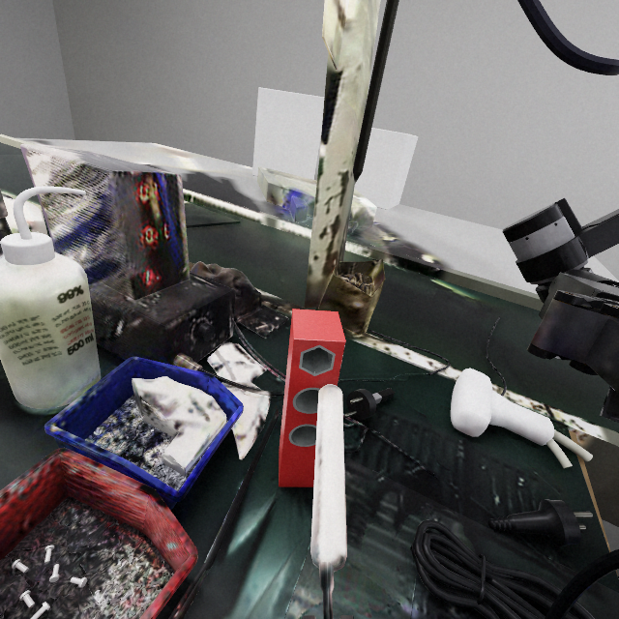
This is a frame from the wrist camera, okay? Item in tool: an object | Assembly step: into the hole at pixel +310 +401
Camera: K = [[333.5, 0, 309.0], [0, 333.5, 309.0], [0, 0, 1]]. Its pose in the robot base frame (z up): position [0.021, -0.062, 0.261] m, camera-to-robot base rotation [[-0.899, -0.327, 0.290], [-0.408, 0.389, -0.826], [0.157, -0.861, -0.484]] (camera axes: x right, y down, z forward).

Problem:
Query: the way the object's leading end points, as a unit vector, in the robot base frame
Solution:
[0.37, -0.93, 0.04]

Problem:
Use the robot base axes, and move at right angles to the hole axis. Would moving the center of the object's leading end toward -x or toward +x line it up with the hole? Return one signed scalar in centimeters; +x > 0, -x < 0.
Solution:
1.06

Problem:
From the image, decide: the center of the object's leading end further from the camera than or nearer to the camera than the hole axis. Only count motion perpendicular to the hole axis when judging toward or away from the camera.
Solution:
Nearer

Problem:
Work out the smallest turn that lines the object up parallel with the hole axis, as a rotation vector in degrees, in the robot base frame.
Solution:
[2, 1, 7]

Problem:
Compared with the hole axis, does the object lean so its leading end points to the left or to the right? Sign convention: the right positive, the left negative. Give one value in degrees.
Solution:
7

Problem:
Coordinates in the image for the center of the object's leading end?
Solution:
(330, 390)

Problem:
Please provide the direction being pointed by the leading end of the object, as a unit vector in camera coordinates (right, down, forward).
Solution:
[0.05, -0.52, 0.85]

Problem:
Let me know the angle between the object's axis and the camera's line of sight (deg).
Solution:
45 degrees

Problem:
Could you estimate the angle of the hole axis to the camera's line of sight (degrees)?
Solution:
45 degrees

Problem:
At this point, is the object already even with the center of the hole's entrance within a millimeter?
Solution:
Yes

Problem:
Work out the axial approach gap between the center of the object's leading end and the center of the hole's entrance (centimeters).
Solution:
0.06 cm

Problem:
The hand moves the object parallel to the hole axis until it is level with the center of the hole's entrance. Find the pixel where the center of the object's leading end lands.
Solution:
(330, 390)
